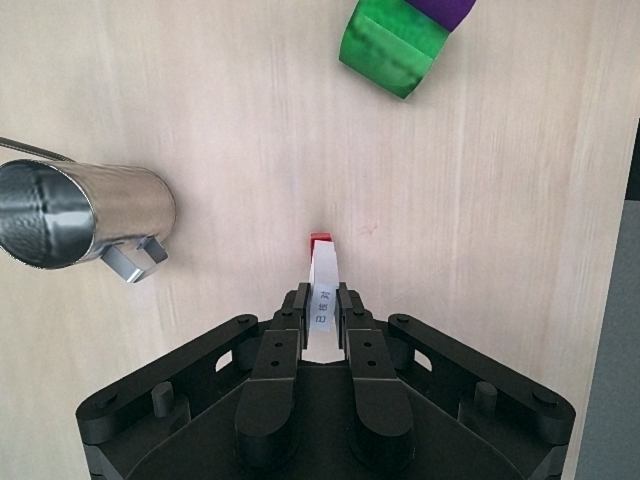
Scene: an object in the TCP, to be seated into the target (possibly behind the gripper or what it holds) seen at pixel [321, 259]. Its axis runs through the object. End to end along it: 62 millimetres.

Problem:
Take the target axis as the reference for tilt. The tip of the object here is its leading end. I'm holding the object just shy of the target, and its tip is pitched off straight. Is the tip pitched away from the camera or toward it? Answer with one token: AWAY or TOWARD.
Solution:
TOWARD
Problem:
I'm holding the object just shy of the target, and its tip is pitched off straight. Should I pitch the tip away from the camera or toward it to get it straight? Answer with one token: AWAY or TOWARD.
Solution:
AWAY
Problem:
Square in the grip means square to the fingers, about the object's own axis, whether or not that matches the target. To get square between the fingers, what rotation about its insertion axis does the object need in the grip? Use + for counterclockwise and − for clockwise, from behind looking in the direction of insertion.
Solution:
8°
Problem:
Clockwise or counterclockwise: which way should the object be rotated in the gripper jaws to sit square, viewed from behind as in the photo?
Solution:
Counterclockwise
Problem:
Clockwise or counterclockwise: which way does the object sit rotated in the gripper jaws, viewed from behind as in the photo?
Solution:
Clockwise
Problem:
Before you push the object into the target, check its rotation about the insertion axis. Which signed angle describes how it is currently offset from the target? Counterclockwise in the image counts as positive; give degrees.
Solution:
-9°
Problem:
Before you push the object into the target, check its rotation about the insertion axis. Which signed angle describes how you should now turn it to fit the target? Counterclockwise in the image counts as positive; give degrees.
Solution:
+9°
